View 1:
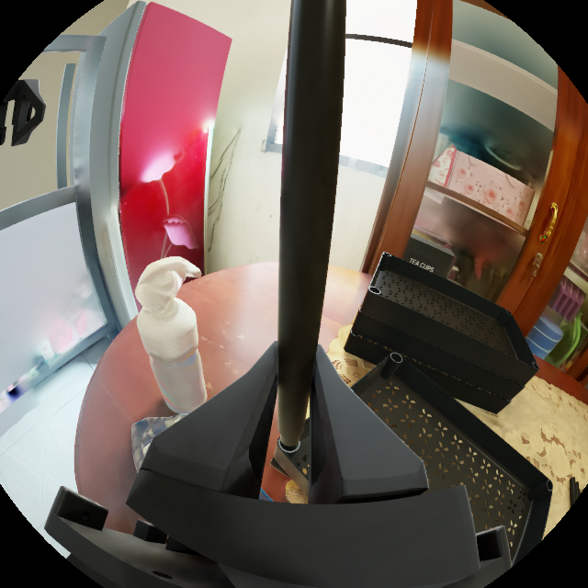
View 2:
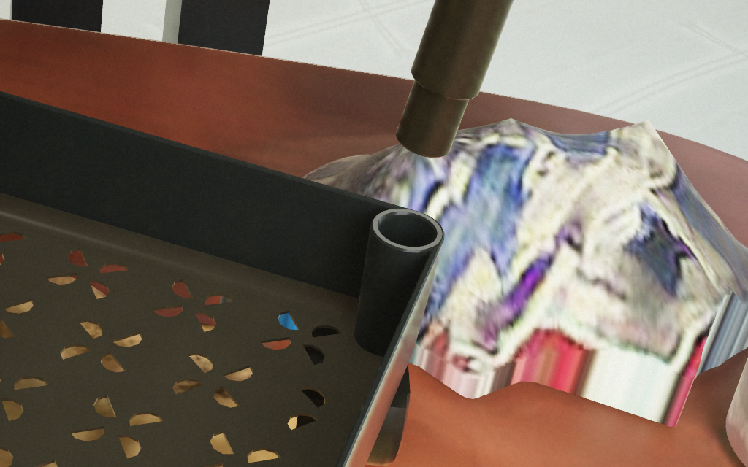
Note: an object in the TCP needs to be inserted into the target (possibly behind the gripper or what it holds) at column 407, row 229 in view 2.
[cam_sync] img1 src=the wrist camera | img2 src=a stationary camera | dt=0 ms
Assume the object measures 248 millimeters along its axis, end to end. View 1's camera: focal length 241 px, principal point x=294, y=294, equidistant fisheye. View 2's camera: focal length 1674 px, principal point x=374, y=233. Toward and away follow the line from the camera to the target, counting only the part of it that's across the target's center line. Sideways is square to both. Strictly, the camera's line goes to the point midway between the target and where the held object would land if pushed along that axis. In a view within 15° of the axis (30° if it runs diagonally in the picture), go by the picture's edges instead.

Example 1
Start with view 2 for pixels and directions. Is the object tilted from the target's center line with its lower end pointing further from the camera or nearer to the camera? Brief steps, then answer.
If it were straight, the object would be seen about 59° from end-on
It's seen about 63° from end-on
Its back end leans 63 - 59 = 4° further from the camera, so its lower end points nearer to the camera
Final answer: Nearer

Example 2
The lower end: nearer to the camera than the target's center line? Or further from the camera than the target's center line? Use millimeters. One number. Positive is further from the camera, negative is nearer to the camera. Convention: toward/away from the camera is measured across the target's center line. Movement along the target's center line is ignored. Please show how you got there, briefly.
View 2: lower end at x=422, y=143, target at x=407, y=229
View 1: lower end at x=289, y=438, target at x=289, y=442
Let g be the gap along the axis, d the offset away from view 2's camera, and s the offset to the right in view 2
s ≈ -0.7 mm
In view 2 it looks 20.7 mm out along the axis: 0.83 g + 0.56 d = 20.7
In view 1 it looks 3.2 mm out along the axis: 0.39 g - 0.87 d + 0.3 s = 3.2
Solving: g = 21.2 mm, d = 5.6 mm
Final answer: 5.6

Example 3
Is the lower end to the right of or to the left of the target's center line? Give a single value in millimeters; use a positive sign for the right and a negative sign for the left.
-0.7
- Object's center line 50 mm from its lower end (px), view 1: x=293, y=401
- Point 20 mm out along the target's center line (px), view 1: x=294, y=433
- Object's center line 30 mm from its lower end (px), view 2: x=462, y=33
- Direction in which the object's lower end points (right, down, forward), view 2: [-0.29, 0.81, 0.50]
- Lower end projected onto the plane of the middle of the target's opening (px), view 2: x=407, y=215
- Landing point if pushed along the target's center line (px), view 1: x=285, y=447

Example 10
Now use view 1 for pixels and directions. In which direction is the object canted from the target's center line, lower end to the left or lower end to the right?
Right

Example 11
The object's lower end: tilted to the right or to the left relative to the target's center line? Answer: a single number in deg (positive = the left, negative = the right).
-8
